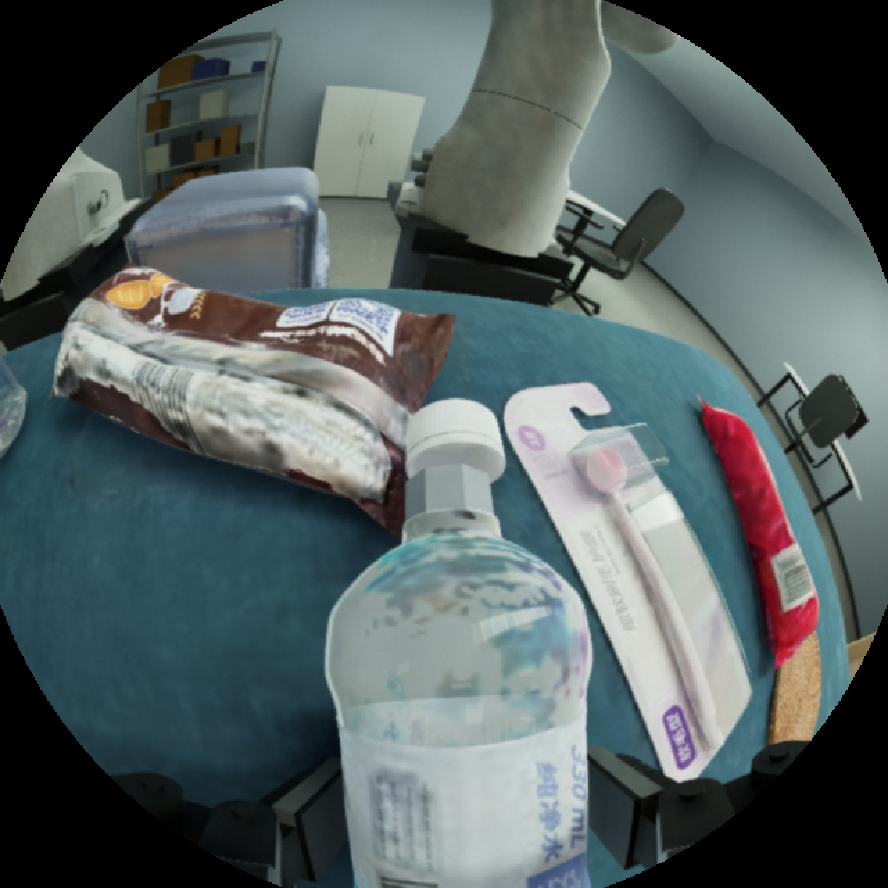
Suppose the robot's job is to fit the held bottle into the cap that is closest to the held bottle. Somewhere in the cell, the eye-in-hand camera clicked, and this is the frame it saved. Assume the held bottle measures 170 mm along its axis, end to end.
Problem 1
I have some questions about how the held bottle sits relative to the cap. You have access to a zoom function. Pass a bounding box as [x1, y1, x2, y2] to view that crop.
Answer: [250, 210, 760, 720]
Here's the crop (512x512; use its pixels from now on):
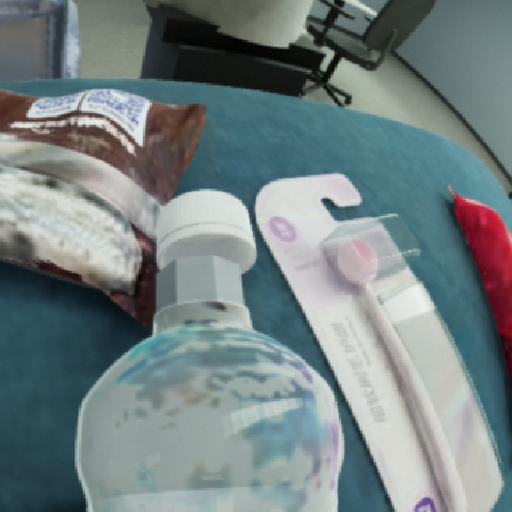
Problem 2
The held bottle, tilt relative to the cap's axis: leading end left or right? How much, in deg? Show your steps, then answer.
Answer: Leading end at (199,277)
50 mm back along its center line: (210,459)
If it were straight, that would be at (212,459)
The difference has a component of 2.6 px left
At about 4.26 px/mm, that's 2.6 / 4.26 = 0.6 mm
Its back end leans asin(0.6 / 50) = 1° that way, so its leading end points right
Answer: right, 1°
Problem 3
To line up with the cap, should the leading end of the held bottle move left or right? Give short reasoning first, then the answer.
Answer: Leading end at (199,277), cap at (207,262)
Gap along the axis ≈ 5.8 mm
Pushed straight in, it lands at (198,260)
Its miss has a component of 8.8 px left
Scale that way ≈ 3.35 px/mm
Offset = 8.8 / 3.35 = 2.6 mm
Answer: right
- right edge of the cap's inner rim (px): (252,258)
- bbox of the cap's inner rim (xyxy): [161, 235, 252, 283]
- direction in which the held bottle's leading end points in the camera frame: [-0.05, -0.81, 0.59]
